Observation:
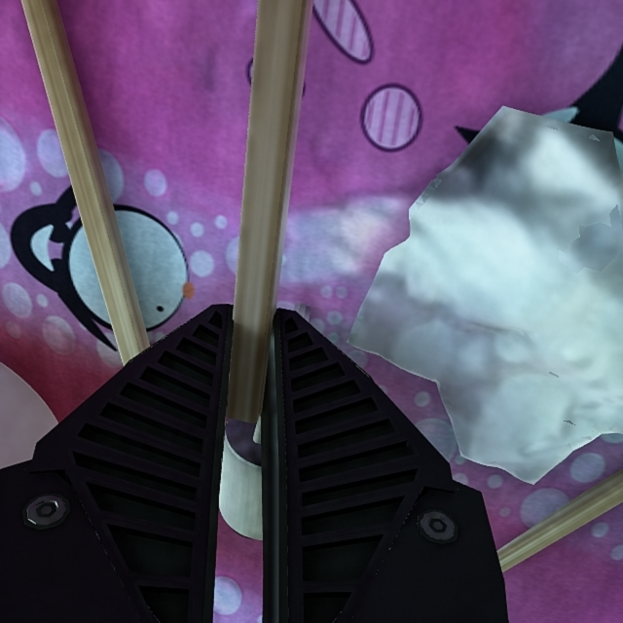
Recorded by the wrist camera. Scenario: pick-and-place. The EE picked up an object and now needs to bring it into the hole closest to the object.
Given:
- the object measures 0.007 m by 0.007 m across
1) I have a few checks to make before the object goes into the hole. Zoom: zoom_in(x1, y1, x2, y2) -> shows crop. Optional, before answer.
zoom_in(130, 310, 310, 490)
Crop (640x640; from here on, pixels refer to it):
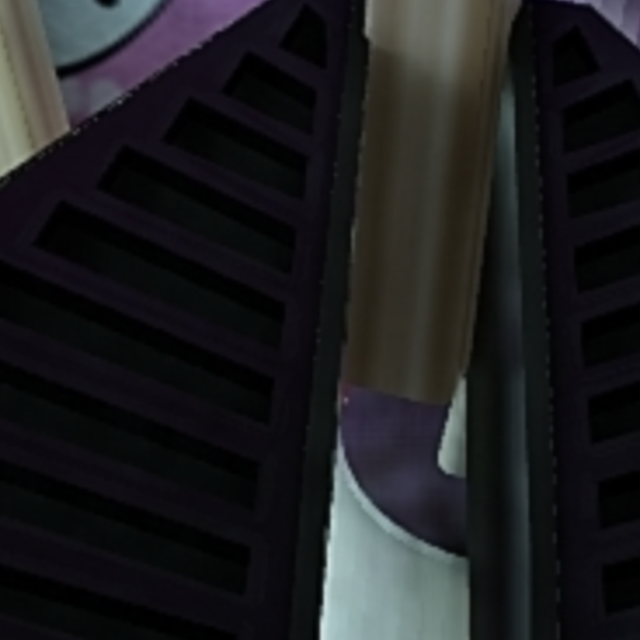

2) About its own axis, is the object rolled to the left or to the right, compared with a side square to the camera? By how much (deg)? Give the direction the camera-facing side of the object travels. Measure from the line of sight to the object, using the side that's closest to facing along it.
left, 12°

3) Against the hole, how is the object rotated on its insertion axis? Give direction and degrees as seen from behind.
Clockwise 5°

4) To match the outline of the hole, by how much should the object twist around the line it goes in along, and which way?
Anticlockwise, 5°.

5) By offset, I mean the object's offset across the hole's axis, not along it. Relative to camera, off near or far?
Far

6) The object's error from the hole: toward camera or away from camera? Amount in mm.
Away from camera, 1 mm.

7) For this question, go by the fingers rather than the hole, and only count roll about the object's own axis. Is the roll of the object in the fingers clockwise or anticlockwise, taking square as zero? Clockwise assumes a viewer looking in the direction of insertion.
clockwise

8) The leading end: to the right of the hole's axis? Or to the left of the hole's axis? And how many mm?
left, 7 mm

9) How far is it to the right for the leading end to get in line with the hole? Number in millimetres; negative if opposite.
7

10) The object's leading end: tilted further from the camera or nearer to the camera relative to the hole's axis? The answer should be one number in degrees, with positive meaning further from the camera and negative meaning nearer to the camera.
0

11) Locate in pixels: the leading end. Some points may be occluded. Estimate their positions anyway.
[406, 380]

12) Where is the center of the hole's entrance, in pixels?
[516, 433]

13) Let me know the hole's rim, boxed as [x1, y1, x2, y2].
[434, 373, 595, 497]

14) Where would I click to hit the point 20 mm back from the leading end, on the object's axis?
[434, 108]

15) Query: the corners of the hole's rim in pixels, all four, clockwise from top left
[459, 373], [595, 397], [576, 497], [434, 471]

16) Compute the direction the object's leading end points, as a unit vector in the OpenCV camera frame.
[-0.13, 0.81, 0.57]

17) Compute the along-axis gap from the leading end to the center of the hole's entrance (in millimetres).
2 mm

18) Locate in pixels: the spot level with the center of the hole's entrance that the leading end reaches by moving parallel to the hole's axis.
[403, 409]

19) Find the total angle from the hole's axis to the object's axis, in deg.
0°
